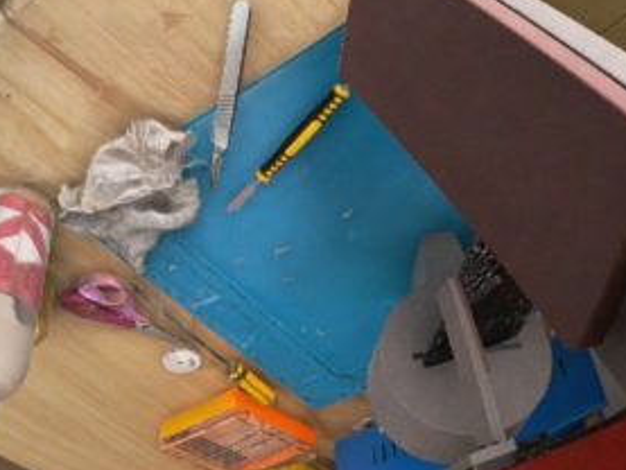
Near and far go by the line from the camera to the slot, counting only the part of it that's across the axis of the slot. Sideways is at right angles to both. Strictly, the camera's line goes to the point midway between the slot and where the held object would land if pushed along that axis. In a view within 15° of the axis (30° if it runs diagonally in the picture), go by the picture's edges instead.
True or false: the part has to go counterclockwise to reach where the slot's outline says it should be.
False.
